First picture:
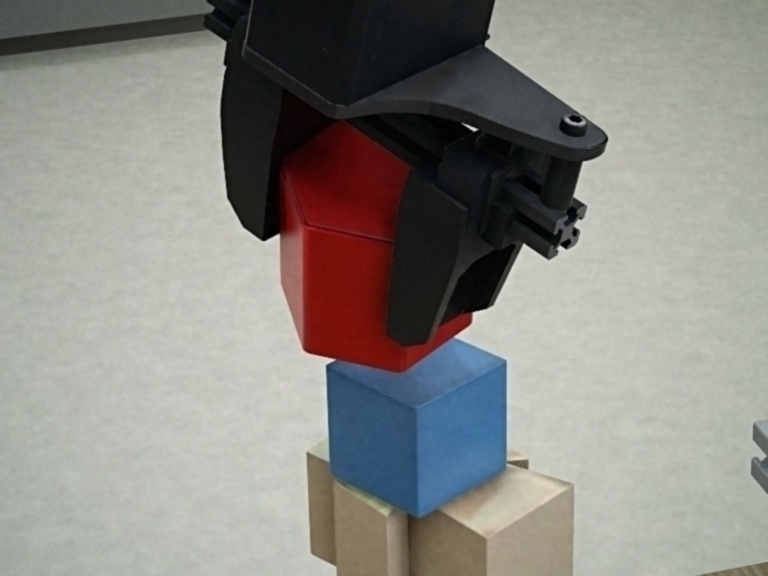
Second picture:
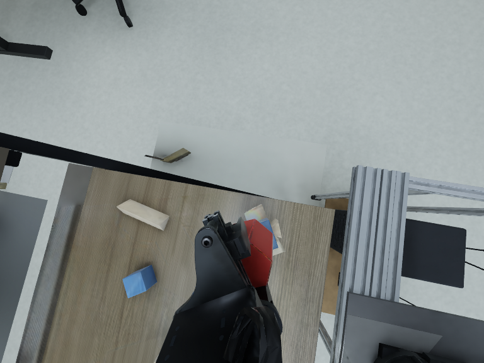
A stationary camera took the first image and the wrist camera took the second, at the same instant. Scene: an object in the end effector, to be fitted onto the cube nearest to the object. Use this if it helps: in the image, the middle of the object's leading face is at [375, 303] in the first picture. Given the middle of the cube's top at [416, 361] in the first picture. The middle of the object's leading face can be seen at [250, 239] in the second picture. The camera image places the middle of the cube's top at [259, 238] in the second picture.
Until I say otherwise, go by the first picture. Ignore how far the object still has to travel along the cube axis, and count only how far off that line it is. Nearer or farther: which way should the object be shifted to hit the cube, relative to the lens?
Farther
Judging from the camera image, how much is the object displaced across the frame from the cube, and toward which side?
8.9 mm toward the left
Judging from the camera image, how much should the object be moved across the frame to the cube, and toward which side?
8.9 mm toward the right
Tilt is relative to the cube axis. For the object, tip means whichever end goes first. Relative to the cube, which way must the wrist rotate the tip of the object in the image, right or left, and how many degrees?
Right, 2 degrees
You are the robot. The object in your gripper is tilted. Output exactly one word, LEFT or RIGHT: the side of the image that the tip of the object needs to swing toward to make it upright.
RIGHT
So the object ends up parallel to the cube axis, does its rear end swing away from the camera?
yes
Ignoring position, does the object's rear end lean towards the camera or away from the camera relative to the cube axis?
towards
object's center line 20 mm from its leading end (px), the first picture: [377, 240]
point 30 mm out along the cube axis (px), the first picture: [413, 245]
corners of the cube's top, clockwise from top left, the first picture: [323, 364], [415, 318], [509, 359], [416, 407]
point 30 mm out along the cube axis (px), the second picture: [260, 245]
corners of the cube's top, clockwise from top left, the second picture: [241, 228], [268, 219], [278, 247], [250, 257]
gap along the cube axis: 16.7 mm
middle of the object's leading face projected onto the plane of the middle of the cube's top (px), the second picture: [251, 236]
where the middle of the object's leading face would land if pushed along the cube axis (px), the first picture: [377, 367]
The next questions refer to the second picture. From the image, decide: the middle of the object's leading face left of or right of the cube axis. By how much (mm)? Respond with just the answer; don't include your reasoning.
9.0 mm left
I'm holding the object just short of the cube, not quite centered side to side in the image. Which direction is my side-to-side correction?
Rightward.
